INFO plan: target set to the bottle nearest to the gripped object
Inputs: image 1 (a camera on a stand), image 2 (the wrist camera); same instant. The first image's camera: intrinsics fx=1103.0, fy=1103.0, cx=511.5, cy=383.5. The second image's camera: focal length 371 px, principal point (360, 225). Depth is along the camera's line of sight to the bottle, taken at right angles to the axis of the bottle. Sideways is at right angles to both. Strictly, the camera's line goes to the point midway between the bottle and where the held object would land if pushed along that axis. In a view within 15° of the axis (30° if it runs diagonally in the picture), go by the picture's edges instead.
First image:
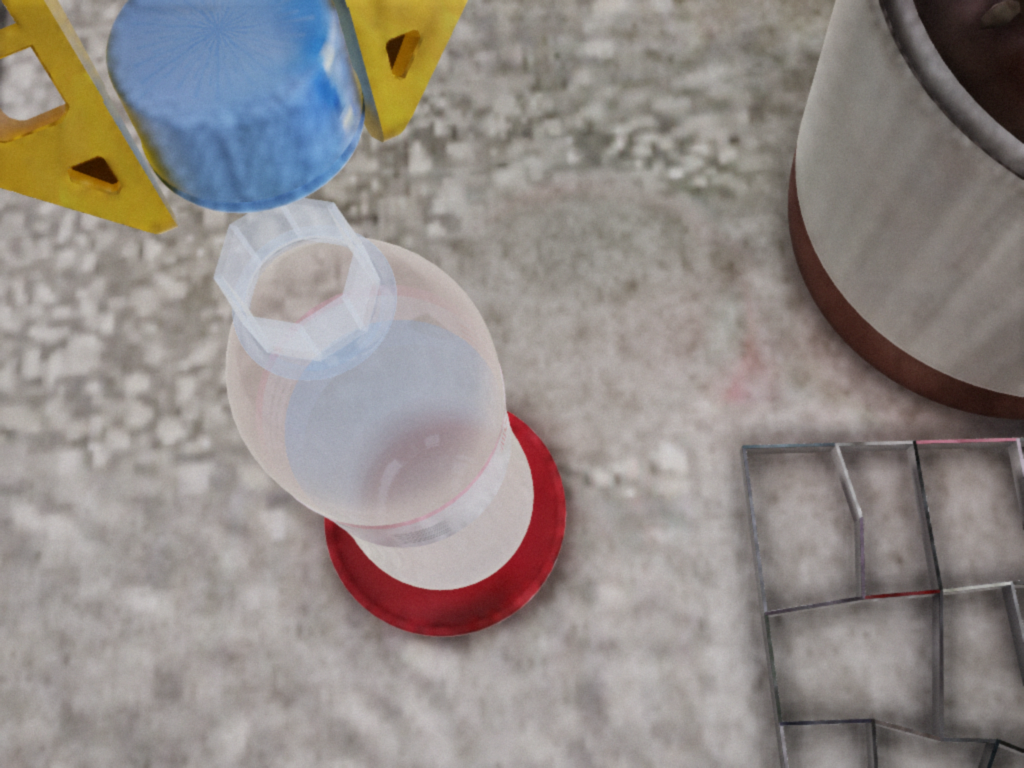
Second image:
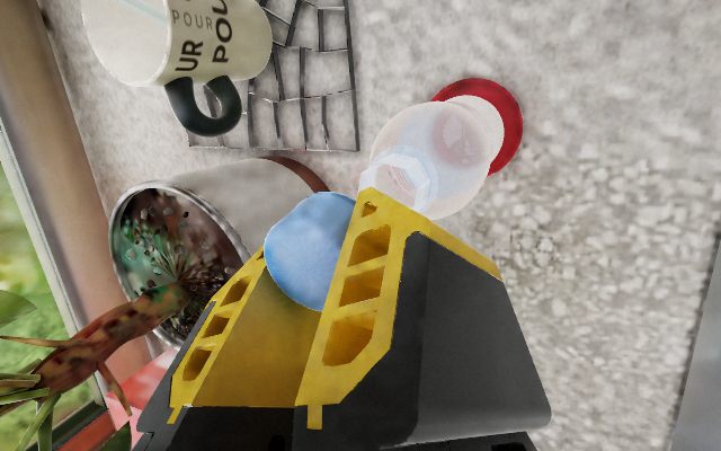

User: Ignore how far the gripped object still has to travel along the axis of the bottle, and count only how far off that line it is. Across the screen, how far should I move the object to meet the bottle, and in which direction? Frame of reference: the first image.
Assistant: 6.7 mm to the left
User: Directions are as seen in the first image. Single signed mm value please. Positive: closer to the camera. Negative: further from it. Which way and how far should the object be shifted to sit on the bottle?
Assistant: 2.5
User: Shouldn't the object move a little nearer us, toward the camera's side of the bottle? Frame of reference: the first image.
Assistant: Yes
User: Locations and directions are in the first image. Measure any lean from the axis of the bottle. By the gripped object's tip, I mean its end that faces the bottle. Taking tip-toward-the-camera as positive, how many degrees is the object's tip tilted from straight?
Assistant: 7.5 degrees
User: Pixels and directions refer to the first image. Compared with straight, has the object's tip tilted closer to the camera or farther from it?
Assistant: Closer to the camera.
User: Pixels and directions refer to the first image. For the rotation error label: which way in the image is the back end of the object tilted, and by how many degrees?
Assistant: Right, 5.6°
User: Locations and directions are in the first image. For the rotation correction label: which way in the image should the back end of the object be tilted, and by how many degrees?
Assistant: Left, 5.6°
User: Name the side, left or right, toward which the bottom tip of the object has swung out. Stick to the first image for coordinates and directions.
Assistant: left
